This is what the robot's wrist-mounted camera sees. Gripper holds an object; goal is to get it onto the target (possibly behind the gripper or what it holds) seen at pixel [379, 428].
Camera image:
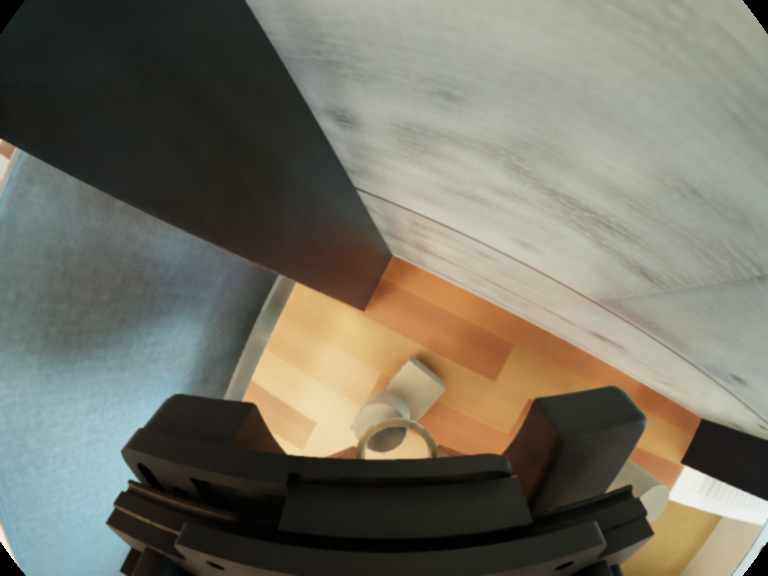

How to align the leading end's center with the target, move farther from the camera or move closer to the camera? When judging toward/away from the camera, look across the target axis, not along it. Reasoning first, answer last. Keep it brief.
Leading end at (396, 454), target at (379, 428)
Gap along the axis ≈ 5.4 mm
Pushed straight on, it lands at (397, 450)
Its miss has a component of 14.7 px farther from the camera
Scale that way ≈ 1.67 px/mm
Offset = 14.7 / 1.67 = 8.8 mm
=> closer
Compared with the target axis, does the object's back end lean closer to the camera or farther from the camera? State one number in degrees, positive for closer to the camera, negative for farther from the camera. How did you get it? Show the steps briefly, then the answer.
Leading end at (396, 454)
10 mm back along its center line: (396, 457)
If it were straight, that would be at (394, 462)
The difference has a component of 4.6 px closer to the camera
At about 1.76 px/mm, that's 4.6 / 1.76 = 2.6 mm
Its back end leans asin(2.6 / 10) = 15° that way, so its leading end points farther from the camera
=> +15
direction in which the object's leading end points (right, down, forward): [0.04, 0.34, 0.94]
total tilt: 15°
